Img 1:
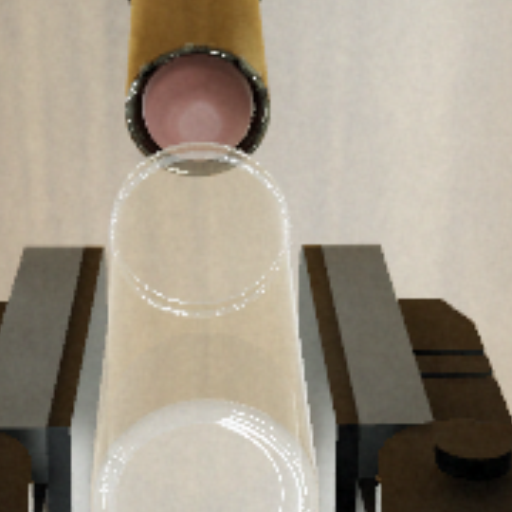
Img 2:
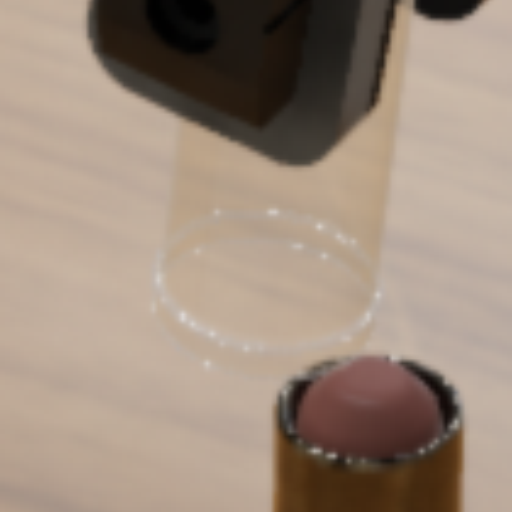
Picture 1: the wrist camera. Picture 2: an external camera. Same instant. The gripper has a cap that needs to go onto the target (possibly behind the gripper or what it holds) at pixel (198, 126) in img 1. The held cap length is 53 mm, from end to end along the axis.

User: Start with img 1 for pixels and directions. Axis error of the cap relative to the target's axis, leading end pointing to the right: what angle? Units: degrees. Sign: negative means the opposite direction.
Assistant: 0

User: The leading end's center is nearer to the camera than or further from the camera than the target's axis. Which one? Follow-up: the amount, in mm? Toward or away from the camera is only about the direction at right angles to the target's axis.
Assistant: further, 9.6 mm

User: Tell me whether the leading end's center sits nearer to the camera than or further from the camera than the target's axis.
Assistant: further

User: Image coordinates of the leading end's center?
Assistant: (200, 224)

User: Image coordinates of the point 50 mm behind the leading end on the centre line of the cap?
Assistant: (204, 487)

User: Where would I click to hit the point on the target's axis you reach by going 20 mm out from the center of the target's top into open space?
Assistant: (200, 222)

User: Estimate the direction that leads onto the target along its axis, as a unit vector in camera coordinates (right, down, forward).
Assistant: [-0.06, -0.40, 0.91]

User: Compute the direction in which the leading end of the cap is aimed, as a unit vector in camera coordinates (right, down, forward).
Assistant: [-0.06, -0.31, 0.95]

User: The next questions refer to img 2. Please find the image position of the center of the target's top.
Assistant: (370, 376)

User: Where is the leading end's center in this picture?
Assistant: (264, 310)

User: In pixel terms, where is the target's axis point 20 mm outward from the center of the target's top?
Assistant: (375, 168)

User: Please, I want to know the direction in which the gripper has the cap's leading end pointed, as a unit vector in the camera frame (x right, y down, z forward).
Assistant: [-0.11, 0.77, 0.63]

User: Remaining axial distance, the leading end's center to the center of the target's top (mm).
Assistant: 3.0 mm

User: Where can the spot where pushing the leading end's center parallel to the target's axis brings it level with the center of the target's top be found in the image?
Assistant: (264, 341)

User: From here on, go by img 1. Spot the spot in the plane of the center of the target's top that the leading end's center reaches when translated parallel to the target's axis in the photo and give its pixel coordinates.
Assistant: (199, 209)
